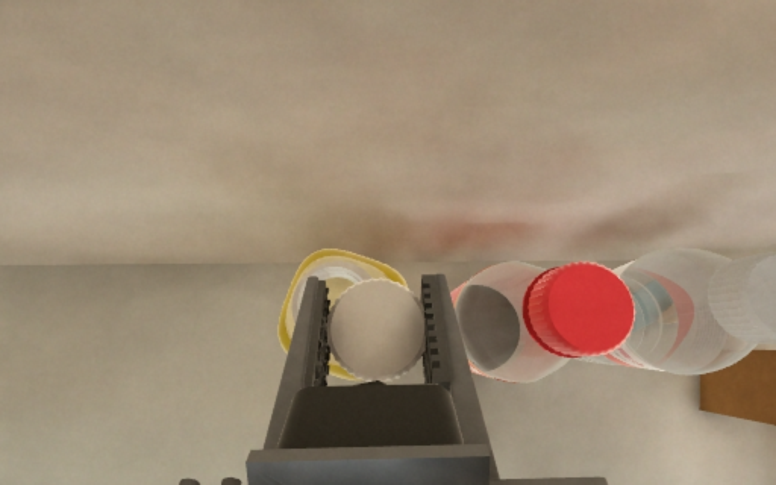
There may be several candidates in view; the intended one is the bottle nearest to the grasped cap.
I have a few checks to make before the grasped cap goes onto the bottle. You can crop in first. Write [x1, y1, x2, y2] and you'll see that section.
[260, 180, 550, 470]
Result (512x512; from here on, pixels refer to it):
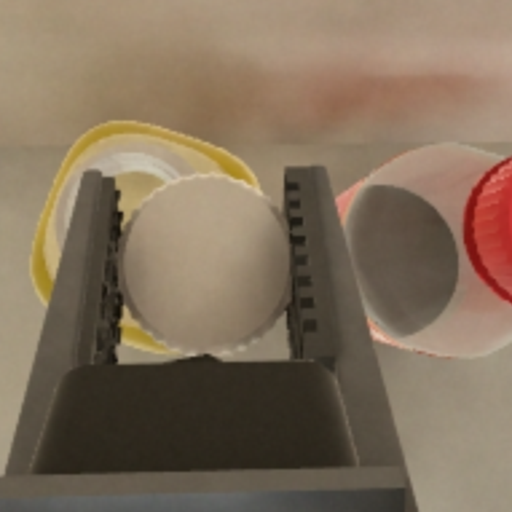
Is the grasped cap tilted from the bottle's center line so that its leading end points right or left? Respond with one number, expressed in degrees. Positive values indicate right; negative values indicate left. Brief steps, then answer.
Leading end at (207,271)
10 mm back along its center line: (206,264)
If it were straight, that would be at (207,269)
The difference has a component of 0.5 px left
At about 5.89 px/mm, that's 0.5 / 5.89 = 0.1 mm
Its tail end leans asin(0.1 / 10) = 1° that way, so its leading end points right
Answer: 1
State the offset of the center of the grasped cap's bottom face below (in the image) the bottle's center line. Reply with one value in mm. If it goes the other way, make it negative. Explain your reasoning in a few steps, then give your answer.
Leading end at (207,271), bottle at (129,215)
Gap along the axis ≈ 10.6 mm
Pushed straight on, it lands at (207,272)
Its miss has a component of 57.1 px toward the bottom of the picture
Scale that way ≈ 5.16 px/mm
Offset = 57.1 / 5.16 = 11.1 mm
Answer: 11.1
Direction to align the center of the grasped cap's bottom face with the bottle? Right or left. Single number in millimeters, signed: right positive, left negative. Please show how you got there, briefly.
Leading end at (207,271), bottle at (129,215)
Gap along the axis ≈ 10.6 mm
Pushed straight on, it lands at (207,272)
Its miss has a component of 78.9 px right
Scale that way ≈ 5.11 px/mm
Offset = 78.9 / 5.11 = 15.4 mm
Answer: -15.4
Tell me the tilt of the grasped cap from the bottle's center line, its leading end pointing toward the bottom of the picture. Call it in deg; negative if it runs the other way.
5
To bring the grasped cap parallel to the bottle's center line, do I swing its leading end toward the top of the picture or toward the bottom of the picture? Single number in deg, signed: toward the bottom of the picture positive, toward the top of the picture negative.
-5
